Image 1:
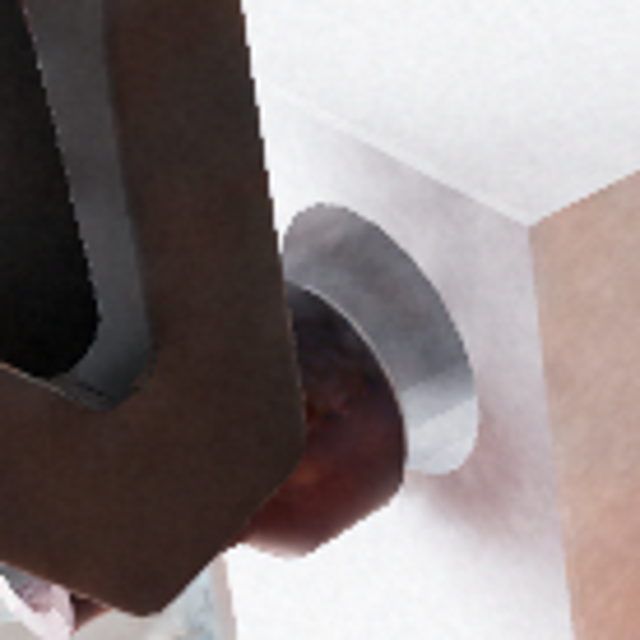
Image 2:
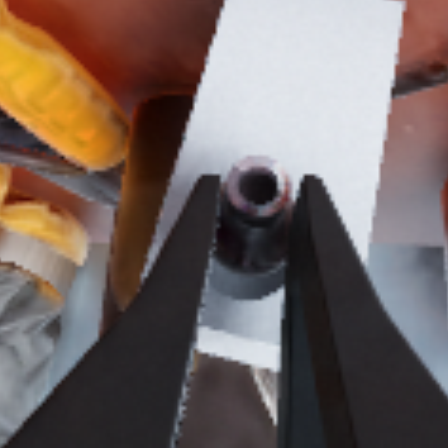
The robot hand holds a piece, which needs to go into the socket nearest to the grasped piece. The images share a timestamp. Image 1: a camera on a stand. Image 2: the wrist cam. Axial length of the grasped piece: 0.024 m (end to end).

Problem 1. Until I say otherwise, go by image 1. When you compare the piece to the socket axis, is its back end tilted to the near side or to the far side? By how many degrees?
far side, 1 deg
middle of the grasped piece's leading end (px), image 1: x=337, y=381
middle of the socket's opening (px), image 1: x=376, y=338
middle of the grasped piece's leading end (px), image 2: x=250, y=233
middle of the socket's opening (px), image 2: x=245, y=247
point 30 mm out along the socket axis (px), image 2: x=259, y=197
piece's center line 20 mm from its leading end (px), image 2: x=260, y=195
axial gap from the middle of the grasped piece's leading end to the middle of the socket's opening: 3 mm
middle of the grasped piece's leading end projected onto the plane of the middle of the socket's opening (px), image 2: x=248, y=238
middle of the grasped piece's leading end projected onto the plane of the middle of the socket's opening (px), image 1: x=377, y=361
